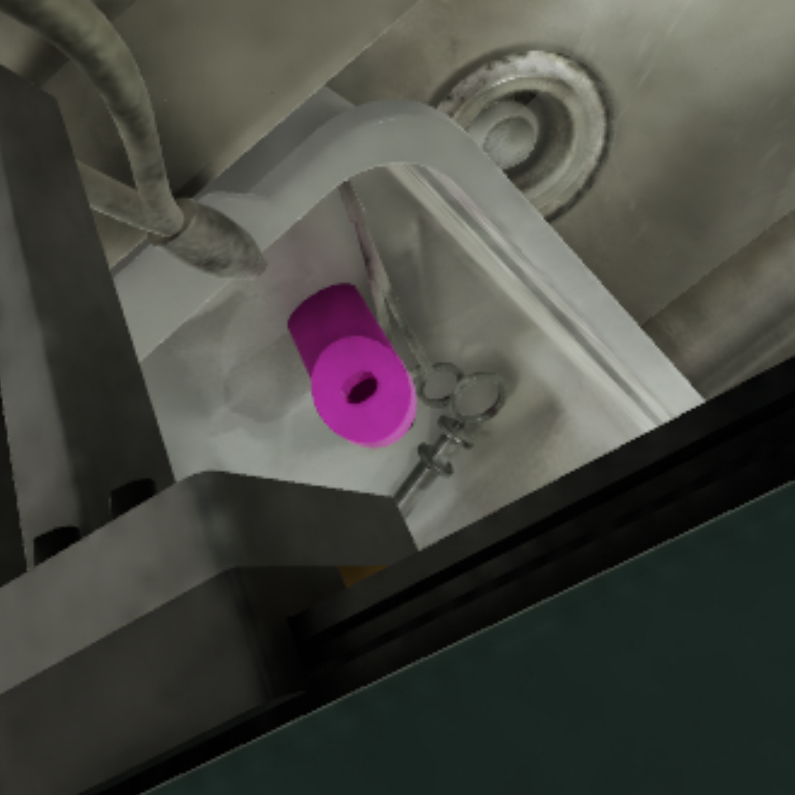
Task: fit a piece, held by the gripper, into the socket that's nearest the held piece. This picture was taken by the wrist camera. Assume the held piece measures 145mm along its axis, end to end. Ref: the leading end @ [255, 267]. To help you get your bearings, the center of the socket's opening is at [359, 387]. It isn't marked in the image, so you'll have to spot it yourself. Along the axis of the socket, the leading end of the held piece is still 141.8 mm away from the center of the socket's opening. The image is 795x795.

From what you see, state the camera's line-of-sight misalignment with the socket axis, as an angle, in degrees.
11
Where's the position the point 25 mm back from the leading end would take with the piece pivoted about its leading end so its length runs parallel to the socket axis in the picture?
[222, 235]
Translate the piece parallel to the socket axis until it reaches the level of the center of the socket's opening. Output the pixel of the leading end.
[358, 369]
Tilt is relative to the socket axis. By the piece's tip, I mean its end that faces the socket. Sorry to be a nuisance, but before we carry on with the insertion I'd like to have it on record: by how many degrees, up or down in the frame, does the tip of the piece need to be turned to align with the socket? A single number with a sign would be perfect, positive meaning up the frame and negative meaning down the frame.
+2°
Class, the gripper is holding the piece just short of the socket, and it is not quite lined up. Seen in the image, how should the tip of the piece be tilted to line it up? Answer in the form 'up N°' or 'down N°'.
up 2°
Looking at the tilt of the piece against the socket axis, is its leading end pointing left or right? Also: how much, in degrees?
14° right
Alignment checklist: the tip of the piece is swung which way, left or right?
right
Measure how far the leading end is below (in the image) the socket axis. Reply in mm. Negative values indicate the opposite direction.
-6
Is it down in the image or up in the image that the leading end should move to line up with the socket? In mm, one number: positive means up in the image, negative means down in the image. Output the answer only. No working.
-6
